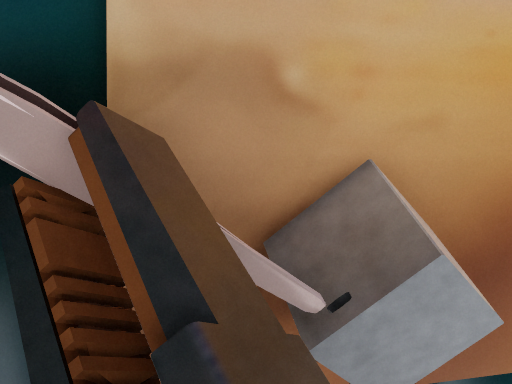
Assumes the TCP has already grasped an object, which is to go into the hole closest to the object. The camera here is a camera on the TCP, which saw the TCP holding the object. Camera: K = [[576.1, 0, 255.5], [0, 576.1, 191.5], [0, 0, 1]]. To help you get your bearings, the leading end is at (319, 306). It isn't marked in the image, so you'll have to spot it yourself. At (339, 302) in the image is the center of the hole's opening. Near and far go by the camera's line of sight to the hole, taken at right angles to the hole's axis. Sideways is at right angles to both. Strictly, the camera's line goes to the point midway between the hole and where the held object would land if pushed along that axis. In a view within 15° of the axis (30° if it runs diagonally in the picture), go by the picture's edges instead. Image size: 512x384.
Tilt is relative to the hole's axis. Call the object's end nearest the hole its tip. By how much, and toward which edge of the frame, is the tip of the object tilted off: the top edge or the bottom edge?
4° toward the top edge

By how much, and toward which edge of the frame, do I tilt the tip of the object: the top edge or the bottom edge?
4° toward the bottom edge

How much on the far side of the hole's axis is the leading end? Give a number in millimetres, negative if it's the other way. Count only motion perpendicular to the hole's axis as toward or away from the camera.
0.9

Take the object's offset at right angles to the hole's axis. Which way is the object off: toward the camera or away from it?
Away from the camera, 0.9 mm.

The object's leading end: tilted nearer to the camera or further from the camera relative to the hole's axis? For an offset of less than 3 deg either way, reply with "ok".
further

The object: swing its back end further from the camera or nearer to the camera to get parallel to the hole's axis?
further
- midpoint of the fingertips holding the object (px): (81, 168)
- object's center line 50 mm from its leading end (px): (172, 217)
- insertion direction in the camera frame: [0.61, 0.54, 0.58]
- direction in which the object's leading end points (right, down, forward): [0.61, 0.46, 0.65]

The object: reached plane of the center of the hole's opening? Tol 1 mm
no
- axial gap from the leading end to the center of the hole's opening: 3.7 mm
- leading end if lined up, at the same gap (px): (331, 296)
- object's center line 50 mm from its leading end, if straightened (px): (174, 194)
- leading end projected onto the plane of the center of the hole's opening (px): (327, 313)
